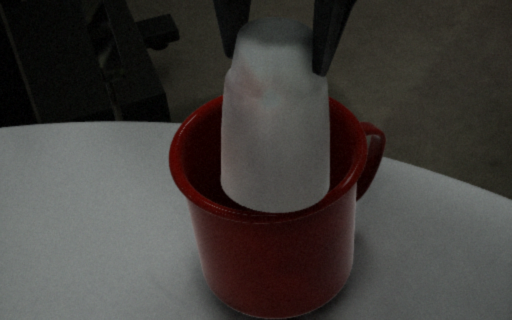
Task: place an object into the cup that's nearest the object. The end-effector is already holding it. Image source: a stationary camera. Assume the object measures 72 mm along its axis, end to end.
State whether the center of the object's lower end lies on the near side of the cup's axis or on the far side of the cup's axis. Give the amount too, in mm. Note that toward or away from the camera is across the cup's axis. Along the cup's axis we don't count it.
Near side, 37.9 mm
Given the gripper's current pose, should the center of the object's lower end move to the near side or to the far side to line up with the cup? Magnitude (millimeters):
Far side, 37.9 mm
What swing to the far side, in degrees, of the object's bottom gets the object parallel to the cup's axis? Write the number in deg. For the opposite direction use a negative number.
+11
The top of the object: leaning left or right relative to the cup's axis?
Right
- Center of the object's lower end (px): (275, 182)
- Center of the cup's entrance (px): (266, 145)
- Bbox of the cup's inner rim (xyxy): [177, 89, 356, 210]
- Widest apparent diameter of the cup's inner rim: 179 px
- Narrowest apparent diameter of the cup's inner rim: 121 px
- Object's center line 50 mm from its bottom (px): (279, 74)
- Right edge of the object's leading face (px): (329, 182)
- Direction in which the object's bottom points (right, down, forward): [-0.02, 0.85, 0.53]
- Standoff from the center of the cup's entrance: 13.3 mm
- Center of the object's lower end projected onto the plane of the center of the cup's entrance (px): (276, 204)
